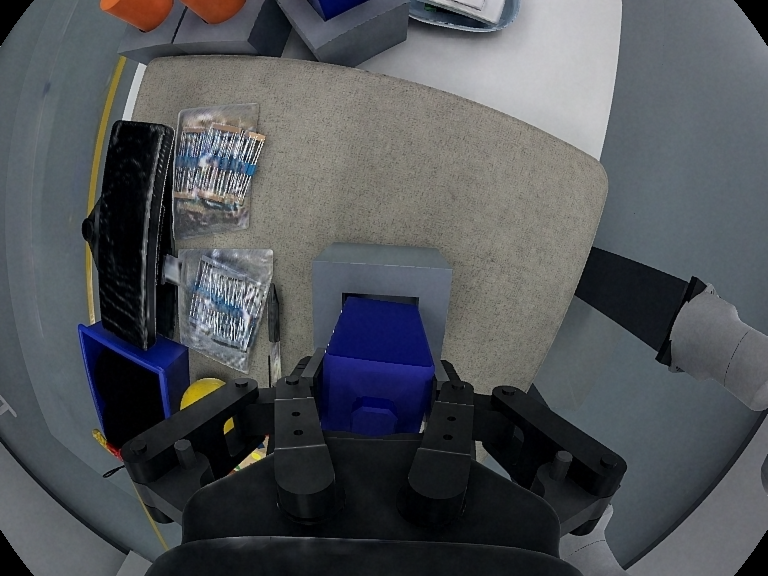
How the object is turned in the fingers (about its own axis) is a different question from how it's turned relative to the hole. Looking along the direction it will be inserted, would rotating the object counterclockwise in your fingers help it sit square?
Yes
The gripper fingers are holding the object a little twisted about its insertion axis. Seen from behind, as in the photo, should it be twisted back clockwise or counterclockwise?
Counterclockwise
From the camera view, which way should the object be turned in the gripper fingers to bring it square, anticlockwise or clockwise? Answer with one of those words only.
anticlockwise
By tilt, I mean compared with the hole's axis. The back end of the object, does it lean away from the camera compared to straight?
No
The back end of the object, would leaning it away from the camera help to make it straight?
Yes
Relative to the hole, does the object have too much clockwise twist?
Yes.
